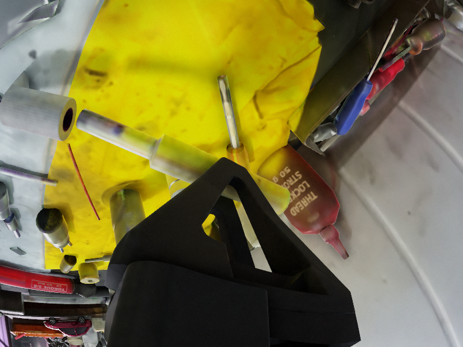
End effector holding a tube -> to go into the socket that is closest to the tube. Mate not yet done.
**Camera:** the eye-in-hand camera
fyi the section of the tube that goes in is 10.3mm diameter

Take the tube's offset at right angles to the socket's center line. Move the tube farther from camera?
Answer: Yes
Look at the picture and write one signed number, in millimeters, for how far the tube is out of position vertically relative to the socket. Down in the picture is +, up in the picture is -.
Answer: -2.2 mm
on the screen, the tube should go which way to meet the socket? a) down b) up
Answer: a
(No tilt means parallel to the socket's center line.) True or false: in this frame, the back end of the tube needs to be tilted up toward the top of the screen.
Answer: True
